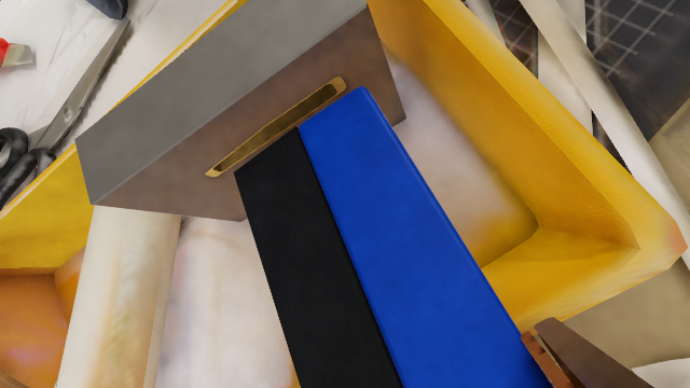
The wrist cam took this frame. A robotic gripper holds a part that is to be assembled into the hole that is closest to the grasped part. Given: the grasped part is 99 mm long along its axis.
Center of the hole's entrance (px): [271, 130]
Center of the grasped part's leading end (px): [295, 131]
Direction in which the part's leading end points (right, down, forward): [-0.38, -0.82, 0.43]
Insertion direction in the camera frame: [-0.44, -0.85, 0.29]
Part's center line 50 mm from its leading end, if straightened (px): [375, 291]
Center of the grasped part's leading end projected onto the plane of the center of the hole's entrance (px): [283, 107]
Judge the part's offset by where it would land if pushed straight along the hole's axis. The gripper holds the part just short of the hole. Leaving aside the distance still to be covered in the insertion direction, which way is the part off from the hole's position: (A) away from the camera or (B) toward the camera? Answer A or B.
B
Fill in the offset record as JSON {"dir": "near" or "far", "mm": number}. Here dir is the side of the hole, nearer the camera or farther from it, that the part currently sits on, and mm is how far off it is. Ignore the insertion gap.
{"dir": "near", "mm": 8.6}
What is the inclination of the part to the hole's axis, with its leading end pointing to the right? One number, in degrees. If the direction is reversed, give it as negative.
3.2
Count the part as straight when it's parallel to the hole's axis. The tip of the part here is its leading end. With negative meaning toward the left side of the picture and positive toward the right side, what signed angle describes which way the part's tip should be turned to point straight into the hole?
-3.2°
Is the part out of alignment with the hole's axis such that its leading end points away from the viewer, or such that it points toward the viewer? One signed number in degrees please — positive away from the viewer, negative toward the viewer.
8.6
